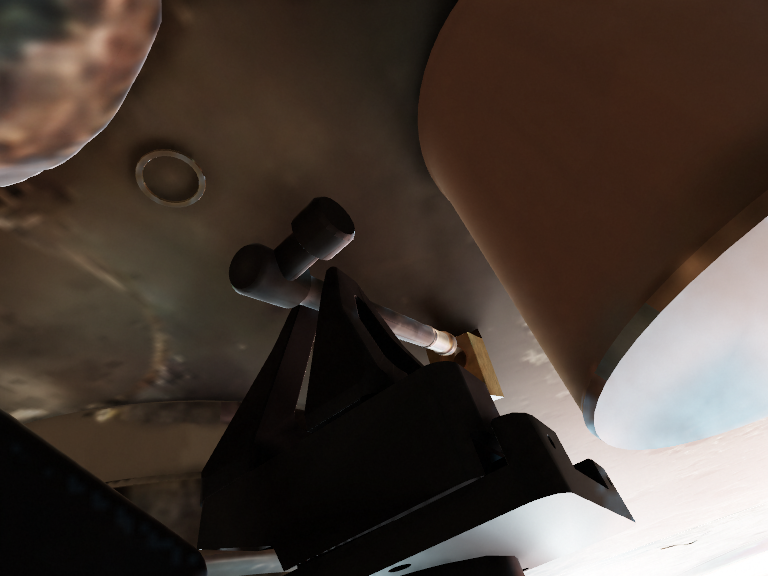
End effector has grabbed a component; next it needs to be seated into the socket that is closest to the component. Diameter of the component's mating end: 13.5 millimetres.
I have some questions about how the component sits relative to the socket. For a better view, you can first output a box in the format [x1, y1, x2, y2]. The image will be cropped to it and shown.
[400, 300, 500, 400]
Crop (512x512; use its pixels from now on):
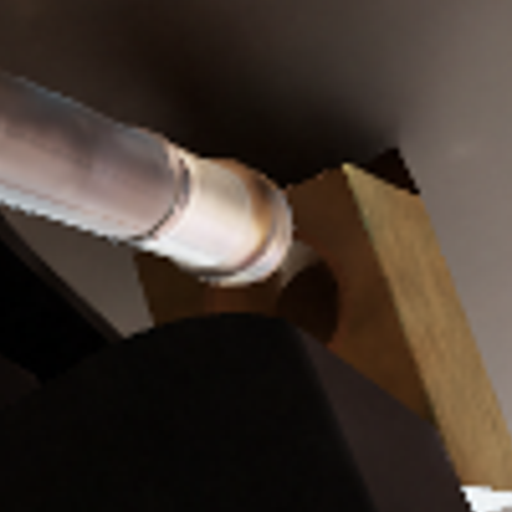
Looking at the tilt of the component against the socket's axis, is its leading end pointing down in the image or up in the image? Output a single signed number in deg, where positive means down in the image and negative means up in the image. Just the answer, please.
1
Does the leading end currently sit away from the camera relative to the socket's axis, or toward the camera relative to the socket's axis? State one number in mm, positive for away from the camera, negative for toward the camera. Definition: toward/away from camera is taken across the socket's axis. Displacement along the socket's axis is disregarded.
2.5
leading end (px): (242, 229)
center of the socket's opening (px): (276, 304)
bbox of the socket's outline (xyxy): [213, 237, 340, 373]
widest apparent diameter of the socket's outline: 136 px
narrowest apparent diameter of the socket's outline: 126 px
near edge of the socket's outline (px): (337, 325)
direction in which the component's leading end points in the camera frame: [0.50, 0.26, 0.83]
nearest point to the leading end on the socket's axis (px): (244, 295)
